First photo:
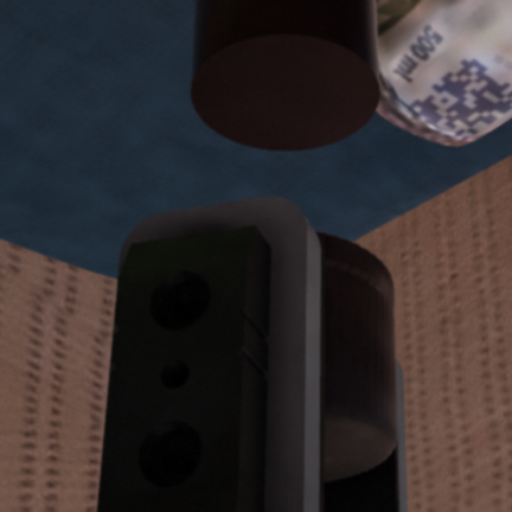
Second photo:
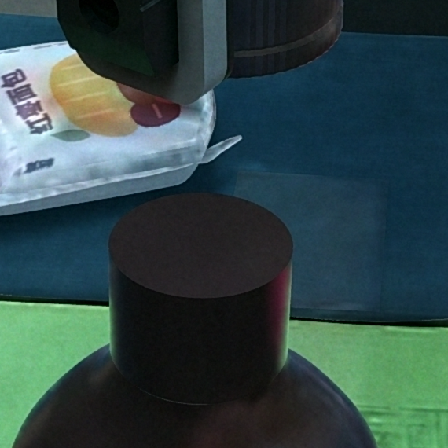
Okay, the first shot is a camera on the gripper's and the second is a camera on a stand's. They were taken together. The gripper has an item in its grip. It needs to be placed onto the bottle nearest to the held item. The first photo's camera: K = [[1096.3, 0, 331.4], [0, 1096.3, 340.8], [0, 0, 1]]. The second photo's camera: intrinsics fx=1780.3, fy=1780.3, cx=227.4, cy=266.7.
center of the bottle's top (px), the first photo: [285, 98]
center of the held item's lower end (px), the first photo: [267, 286]
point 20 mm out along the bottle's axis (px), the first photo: [284, 215]
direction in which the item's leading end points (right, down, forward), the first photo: [-0.01, -0.92, 0.40]
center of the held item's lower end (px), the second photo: [226, 24]
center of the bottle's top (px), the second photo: [200, 242]
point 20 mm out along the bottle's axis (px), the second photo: [201, 128]
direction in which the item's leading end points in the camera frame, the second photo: [0.00, 0.81, 0.59]
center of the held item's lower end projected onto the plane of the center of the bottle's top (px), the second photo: [224, 223]
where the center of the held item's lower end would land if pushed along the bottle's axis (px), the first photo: [271, 72]
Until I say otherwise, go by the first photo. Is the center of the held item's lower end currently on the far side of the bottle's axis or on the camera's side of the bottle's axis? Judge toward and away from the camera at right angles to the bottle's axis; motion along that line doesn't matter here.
camera's side
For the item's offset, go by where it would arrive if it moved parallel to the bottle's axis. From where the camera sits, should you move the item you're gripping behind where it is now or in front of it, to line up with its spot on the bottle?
Behind
